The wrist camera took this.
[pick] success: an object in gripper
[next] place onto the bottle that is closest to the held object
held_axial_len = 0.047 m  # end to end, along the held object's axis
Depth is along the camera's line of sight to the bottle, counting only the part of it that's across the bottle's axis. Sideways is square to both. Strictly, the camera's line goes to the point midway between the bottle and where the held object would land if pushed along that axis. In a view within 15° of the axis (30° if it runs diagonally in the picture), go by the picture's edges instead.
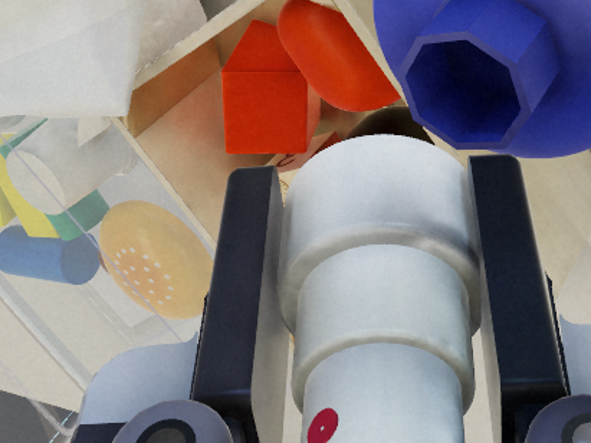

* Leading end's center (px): (381, 210)
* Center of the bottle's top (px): (461, 93)
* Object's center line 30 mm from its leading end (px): (386, 388)
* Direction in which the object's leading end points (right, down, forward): [0.02, -0.58, 0.82]
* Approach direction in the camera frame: [0.49, -0.50, 0.71]
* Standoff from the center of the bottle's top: 23 mm
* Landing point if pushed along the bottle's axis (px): (448, 123)
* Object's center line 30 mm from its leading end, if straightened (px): (265, 359)

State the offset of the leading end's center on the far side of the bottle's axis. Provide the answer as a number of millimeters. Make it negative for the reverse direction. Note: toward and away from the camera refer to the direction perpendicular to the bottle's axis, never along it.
7

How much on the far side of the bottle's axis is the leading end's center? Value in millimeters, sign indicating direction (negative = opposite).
7

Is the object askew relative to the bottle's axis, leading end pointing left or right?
Left
